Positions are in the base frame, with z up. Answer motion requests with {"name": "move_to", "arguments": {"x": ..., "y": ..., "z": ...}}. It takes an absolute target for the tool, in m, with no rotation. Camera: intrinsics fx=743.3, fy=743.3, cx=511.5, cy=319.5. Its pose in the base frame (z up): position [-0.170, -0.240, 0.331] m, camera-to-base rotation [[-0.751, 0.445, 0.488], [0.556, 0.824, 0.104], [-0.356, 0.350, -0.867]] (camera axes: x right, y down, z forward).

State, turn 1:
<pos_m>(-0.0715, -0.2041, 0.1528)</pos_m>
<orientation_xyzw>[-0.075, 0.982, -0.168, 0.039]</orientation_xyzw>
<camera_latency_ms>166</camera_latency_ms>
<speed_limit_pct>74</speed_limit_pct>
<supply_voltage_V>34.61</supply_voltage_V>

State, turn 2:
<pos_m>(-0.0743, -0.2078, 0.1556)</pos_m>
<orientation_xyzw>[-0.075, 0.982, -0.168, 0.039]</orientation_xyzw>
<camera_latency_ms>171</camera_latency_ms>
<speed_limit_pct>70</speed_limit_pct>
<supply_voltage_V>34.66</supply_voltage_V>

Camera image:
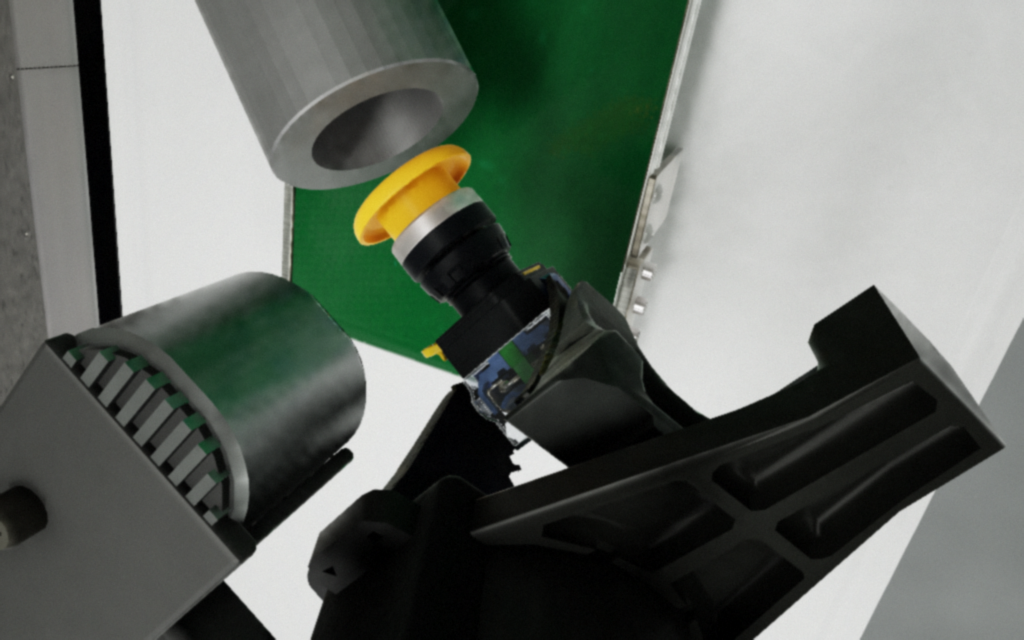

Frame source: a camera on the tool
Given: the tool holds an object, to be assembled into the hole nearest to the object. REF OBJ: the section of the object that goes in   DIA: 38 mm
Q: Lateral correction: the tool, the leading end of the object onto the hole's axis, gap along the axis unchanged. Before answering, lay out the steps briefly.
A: Now at (-0.0743, -0.2078, 0.1556)
Move by (-0.0002, 0.0000, 0.0000)
x: -0.0743 - 0.0002 = -0.0745
y: -0.2078 + 0.0000 = -0.2078
z: 0.1556 + 0.0000 = 0.1556
=> {"name": "move_to", "arguments": {"x": -0.0745, "y": -0.2078, "z": 0.1556}}
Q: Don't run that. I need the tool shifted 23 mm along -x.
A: {"name": "move_to", "arguments": {"x": -0.0973, "y": -0.2078, "z": 0.1556}}
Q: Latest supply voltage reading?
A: 34.66 V
